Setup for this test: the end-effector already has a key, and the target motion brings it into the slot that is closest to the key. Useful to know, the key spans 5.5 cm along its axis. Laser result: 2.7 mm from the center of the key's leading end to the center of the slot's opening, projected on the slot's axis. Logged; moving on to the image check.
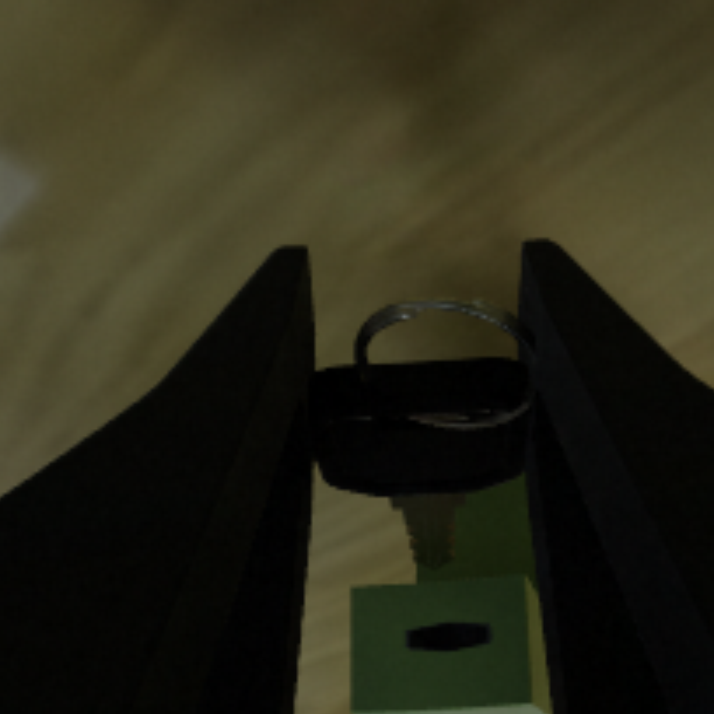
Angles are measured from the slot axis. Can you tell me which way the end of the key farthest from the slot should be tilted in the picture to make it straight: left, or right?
Left

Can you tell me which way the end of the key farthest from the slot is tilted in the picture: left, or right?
Right

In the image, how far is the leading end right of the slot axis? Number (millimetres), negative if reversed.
-1

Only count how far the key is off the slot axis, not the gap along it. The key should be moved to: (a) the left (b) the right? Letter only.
b

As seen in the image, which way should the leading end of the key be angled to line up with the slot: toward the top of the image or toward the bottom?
top

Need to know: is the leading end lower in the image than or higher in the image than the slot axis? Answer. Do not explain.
Higher

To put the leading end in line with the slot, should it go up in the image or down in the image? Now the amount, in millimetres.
9 mm down
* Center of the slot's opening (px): [448, 636]
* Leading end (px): [434, 564]
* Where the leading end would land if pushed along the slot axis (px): [438, 568]
